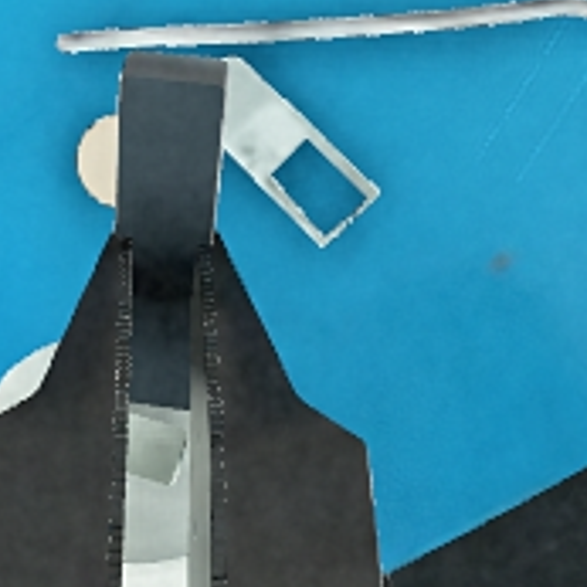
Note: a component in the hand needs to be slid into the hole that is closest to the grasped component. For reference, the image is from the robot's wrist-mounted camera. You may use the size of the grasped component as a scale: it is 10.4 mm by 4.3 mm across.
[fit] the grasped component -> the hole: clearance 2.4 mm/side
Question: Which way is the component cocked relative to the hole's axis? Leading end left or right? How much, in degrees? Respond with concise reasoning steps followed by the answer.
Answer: Leading end at x=153, y=393
30 mm back along its center line: x=164, y=217
If it were straight, that would be at x=201, y=214
The difference has a component of 34.8 px left
At about 9.76 px/mm, that's 34.8 / 9.76 = 3.6 mm
Its rear end leans asin(3.6 / 30) = 7° that way, so its leading end points right
Answer: right, 7°
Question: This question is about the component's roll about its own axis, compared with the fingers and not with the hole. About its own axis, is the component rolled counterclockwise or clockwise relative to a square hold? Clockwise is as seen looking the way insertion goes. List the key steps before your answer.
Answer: Across its leading end, its midline runs from x=111, y=387 to x=195, y=400
Square in the fingers, that would run from x=110, y=392 to x=195, y=395
So it's rolled about 8° clockwise
Answer: clockwise
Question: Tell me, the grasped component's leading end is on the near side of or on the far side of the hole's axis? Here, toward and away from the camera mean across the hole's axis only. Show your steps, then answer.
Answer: Leading end at x=153, y=393, hole at x=124, y=441
Gap along the axis ≈ 6.0 mm
Pushed straight in, it lands at x=144, y=422
Its miss has a component of 23.0 px to the far side
Scale that way ≈ 6.38 px/mm
Offset = 23.0 / 6.38 = 3.6 mm
Answer: far side
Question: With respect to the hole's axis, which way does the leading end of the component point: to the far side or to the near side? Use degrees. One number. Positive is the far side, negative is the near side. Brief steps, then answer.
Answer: If it were straight, the component would be seen about 39° from end-on
It's seen about 37° from end-on
Its rear end leans 39 - 37 = 2° to the near side, so its leading end points to the far side
Answer: +2
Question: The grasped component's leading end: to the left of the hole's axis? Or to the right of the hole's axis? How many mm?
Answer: right, 1.9 mm
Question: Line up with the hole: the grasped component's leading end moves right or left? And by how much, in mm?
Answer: left, 1.9 mm
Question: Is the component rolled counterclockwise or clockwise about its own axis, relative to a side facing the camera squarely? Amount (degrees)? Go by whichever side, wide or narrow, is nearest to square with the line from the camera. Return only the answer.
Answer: clockwise, 6°
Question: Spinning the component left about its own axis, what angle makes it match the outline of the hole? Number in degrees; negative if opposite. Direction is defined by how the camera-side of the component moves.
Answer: +4
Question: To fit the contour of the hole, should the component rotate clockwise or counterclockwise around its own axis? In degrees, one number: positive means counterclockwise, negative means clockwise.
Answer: -4
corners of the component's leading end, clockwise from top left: x=114, y=373, x=197, y=386, x=192, y=414, x=108, y=401
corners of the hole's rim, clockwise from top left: x=75, y=397, x=189, y=430, x=174, y=487, x=55, y=451
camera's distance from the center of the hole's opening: 14.5 cm
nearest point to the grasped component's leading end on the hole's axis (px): x=131, y=412
